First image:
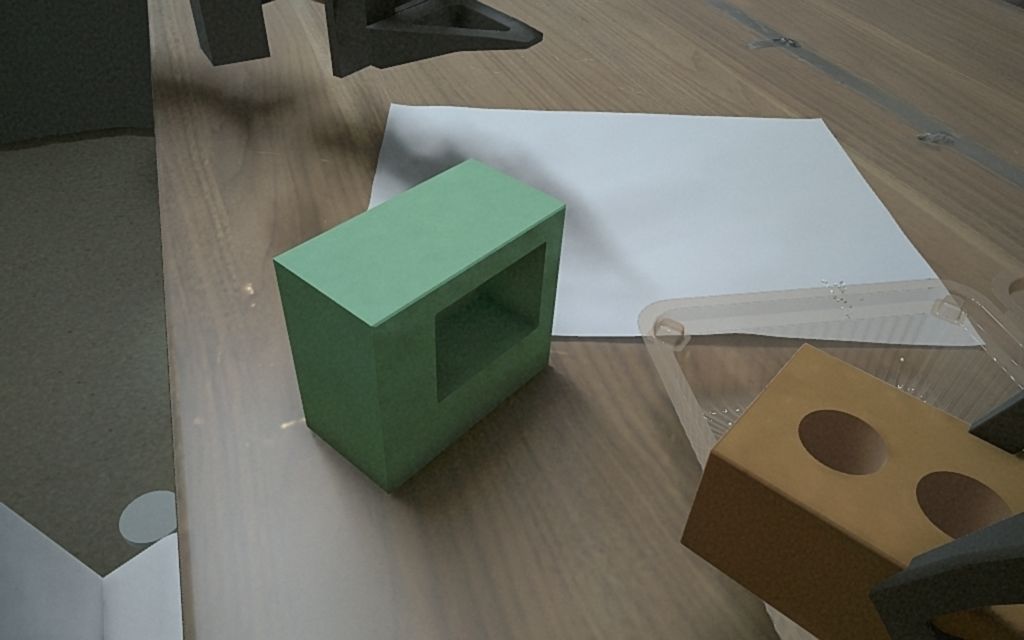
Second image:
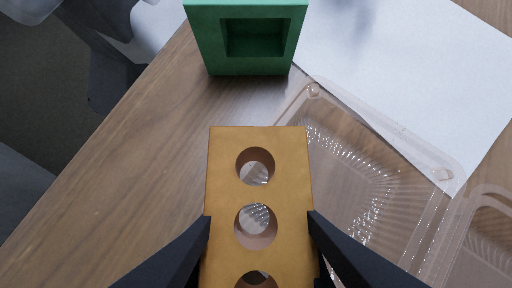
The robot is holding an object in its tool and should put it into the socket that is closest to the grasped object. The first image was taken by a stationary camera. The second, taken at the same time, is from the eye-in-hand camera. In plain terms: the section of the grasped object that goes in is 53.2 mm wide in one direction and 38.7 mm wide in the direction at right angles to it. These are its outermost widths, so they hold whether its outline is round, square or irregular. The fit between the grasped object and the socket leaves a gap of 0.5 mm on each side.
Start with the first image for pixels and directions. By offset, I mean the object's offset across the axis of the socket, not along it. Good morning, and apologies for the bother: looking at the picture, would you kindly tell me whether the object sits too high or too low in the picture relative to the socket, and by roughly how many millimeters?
Too high, by 8.1 mm
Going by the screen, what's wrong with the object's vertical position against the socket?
It's high
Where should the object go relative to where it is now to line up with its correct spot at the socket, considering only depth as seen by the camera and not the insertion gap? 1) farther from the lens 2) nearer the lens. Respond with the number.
1
